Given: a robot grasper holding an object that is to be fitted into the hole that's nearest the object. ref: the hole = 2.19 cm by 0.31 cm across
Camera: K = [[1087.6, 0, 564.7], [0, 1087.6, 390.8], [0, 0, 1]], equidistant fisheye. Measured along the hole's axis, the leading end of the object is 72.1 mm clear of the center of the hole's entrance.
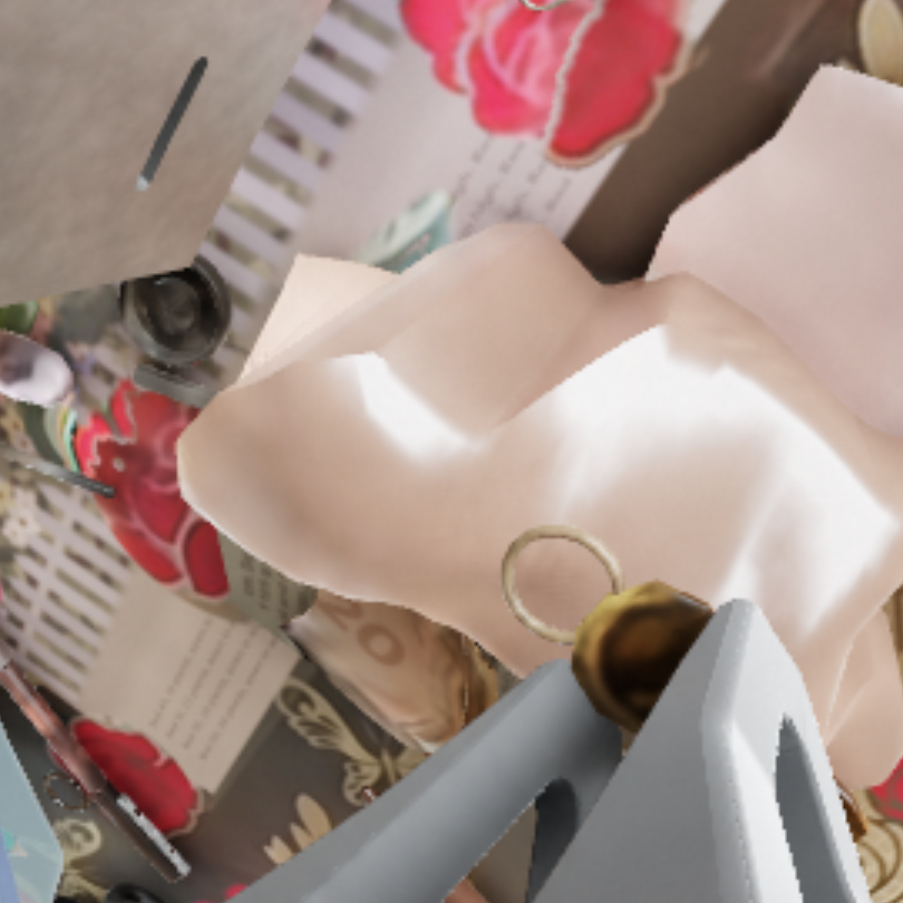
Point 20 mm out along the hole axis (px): (263, 211)
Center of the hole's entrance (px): (170, 125)

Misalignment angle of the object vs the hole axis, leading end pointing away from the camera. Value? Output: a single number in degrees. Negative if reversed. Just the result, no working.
-4

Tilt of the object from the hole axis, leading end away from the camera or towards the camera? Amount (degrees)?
Towards, 4°
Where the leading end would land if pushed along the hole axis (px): (124, 174)
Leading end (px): (512, 542)
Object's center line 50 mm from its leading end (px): (831, 809)
